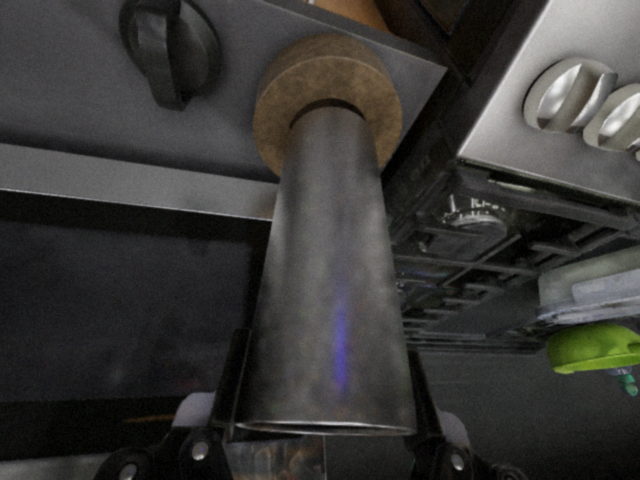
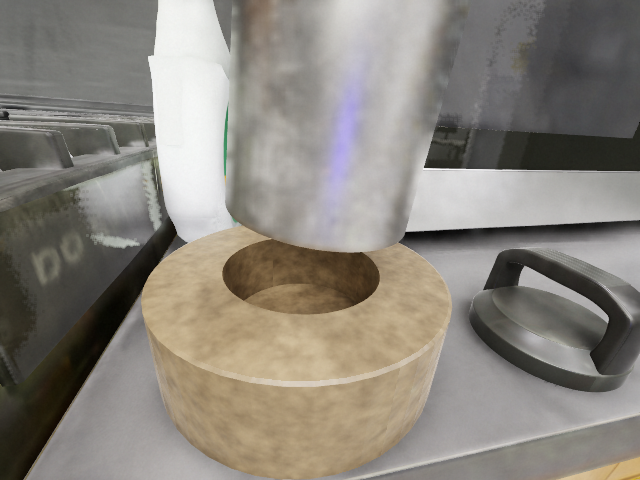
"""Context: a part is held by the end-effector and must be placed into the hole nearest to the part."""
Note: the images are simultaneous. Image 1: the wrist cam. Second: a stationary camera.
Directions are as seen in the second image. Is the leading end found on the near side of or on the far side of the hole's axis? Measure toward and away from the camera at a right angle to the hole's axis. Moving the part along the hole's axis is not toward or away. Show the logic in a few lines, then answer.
The second image: leading end at (316, 215), hole at (302, 266)
The first image: leading end at (330, 149), hole at (328, 138)
Let g be the gap along the axis, d the offset away from the second image's camera, and s the offset to the right in the second image
s ≈ 5.2 mm
In the second image it looks 22.1 mm out along the axis: 0.88 g + 0.47 d - 0.01 s = 22.1
In the first image it looks 1.0 mm across the axis (right is positive): -0.59 d - 0.81 s = 1.0
Solving: g = 29.9 mm, d = -8.8 mm
Answer: Near side

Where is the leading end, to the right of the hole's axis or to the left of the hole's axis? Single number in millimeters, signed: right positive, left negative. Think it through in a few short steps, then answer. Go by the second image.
Leading end at (316, 215), hole at (302, 266)
Gap along the axis ≈ 29.9 mm
Pushed straight in, it lands at (313, 275)
Its miss has a component of 10.7 px right
Scale that way ≈ 2.05 px/mm
Offset = 10.7 / 2.05 = 5.2 mm
Answer: +5.2

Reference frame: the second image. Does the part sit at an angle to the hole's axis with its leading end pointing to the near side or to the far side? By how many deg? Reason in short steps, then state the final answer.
If it were straight, the part would be seen about 72° from end-on
It's seen about 72° from end-on
Its rear end leans 72 - 72 = 0°
Answer: 0 degrees

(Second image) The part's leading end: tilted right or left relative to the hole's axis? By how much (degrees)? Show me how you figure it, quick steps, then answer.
Leading end at (316, 215)
50 mm back along its center line: (337, 86)
If it were straight, that would be at (323, 84)
The difference has a component of 14.7 px right
At about 2.73 px/mm, that's 14.7 / 2.73 = 5.4 mm
Its rear end leans asin(5.4 / 50) = 6° that way, so its leading end points left
Answer: Left, 6 degrees
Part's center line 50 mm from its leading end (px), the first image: (329, 188)
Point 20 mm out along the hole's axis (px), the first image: (329, 151)
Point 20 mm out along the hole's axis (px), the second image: (304, 228)
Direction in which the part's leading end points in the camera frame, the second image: [-0.16, 0.91, 0.38]
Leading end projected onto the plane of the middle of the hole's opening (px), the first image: (327, 128)

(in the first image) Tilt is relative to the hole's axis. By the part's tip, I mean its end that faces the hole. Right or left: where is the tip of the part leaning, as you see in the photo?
right

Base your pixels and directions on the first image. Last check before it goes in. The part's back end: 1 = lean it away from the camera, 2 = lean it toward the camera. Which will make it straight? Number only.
1

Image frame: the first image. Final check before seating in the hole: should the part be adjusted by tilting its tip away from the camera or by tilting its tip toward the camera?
It should be adjusted by tilting its tip 4° toward the camera.
